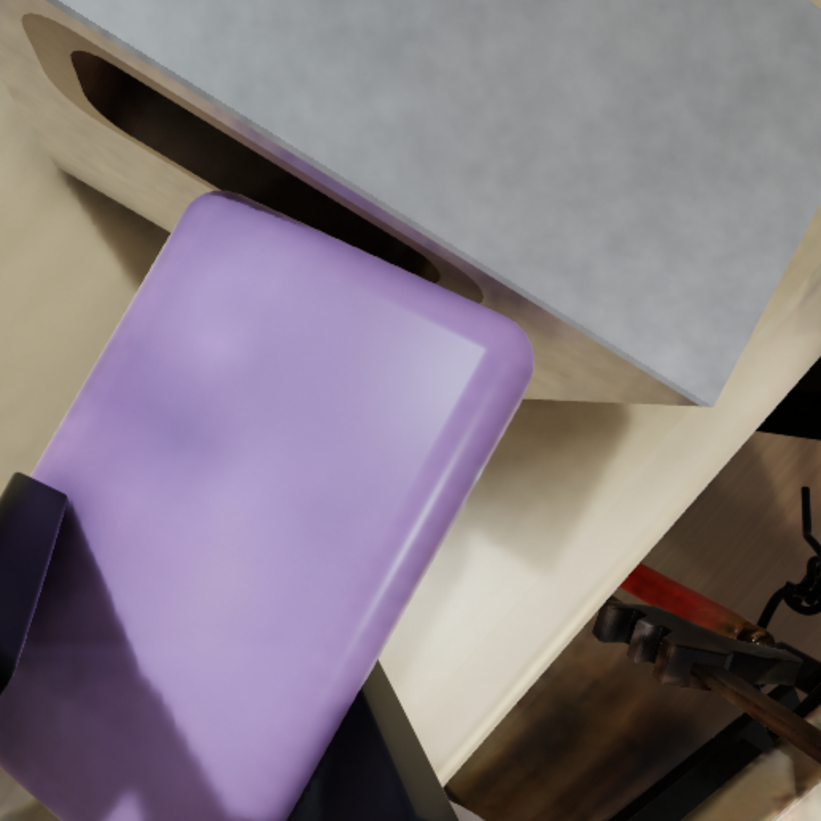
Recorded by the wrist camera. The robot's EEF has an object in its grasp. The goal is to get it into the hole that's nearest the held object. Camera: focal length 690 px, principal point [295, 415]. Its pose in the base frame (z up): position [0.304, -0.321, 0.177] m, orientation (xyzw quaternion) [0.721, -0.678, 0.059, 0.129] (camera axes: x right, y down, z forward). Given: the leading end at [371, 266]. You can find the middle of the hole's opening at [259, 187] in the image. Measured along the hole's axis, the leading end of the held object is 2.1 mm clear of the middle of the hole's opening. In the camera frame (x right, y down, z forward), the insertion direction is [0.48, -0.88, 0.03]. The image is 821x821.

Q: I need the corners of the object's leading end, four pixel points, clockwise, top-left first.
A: [211, 173], [539, 322], [528, 358], [248, 225]
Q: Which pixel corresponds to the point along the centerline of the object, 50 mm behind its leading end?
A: [181, 599]
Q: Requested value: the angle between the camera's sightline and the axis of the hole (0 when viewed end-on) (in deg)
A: 73.7 degrees
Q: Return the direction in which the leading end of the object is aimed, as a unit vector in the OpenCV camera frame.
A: [0.50, -0.87, 0.03]
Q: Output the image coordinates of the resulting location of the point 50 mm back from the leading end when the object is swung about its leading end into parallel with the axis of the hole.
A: [187, 602]
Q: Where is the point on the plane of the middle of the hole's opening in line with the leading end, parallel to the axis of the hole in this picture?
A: [378, 252]
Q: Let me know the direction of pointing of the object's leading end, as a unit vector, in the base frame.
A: [0.90, -0.44, 0.01]
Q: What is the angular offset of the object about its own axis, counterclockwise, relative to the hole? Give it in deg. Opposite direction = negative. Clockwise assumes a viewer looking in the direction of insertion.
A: 25.7
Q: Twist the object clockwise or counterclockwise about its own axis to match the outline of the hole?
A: clockwise
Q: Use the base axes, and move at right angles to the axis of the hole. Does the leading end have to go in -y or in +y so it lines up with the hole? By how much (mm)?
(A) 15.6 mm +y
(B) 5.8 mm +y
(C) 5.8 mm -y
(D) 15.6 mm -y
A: A
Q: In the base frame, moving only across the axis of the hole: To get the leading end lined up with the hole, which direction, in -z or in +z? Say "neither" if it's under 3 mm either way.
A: -z
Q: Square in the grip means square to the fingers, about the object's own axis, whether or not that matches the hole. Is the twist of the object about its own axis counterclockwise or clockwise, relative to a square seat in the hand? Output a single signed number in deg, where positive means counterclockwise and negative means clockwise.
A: 34.2
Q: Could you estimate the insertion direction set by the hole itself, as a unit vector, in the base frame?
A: [0.90, -0.43, 0.00]
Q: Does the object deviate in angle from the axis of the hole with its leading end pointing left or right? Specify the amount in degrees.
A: right, 1.0 degrees
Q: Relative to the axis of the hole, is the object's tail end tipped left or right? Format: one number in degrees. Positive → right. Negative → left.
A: -1.0
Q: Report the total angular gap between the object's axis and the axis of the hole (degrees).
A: 1.0 degrees
